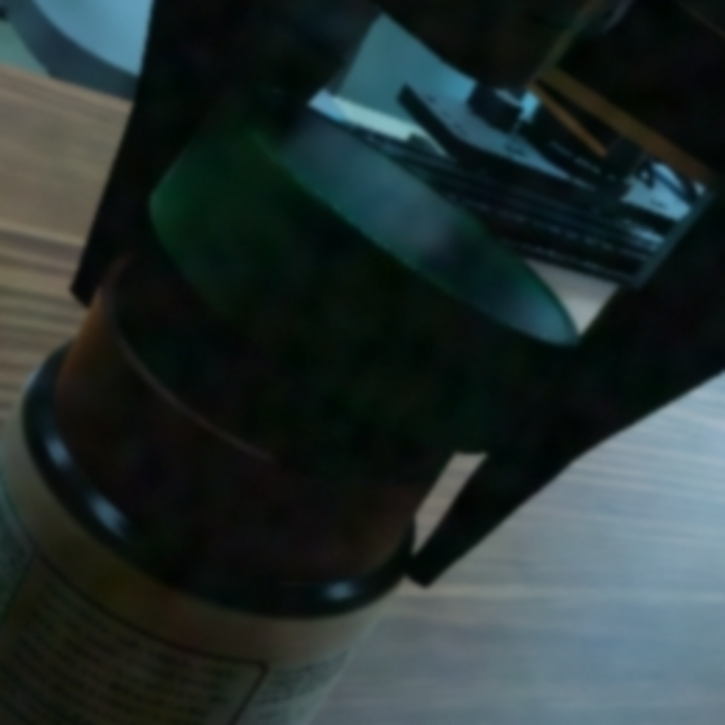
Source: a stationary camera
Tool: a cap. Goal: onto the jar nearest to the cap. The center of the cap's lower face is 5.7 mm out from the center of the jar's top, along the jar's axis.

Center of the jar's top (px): [289, 352]
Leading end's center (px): [337, 310]
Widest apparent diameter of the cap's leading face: 428 px
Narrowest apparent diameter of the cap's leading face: 132 px
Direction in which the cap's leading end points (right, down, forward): [-0.59, 0.78, 0.22]
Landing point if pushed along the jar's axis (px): [321, 338]
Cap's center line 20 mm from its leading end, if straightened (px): [395, 206]
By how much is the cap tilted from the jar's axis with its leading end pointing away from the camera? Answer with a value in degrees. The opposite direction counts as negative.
-6.5
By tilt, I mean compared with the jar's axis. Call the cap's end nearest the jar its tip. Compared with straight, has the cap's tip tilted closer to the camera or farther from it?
Closer to the camera.
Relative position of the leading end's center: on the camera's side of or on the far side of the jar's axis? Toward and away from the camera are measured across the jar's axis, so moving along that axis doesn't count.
Far side
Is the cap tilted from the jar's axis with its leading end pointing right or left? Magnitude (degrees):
Left, 6.7 degrees
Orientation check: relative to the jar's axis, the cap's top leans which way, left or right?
Right
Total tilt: 9.4 degrees
